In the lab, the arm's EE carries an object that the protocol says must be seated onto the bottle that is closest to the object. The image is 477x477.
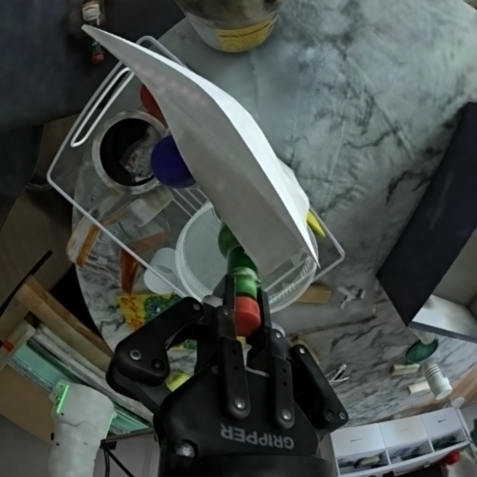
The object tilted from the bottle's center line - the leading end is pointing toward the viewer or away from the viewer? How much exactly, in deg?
0.4° toward
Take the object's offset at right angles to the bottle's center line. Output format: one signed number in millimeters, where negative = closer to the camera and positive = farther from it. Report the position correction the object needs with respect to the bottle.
-2
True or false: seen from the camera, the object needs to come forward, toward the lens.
True
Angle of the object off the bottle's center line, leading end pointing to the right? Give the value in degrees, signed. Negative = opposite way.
-0.5
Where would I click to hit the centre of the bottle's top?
x=241, y=303
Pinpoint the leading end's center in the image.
x=241, y=309
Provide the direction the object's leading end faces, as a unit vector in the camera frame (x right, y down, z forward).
[-0.07, -0.61, 0.79]
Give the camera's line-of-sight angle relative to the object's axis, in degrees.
42.7
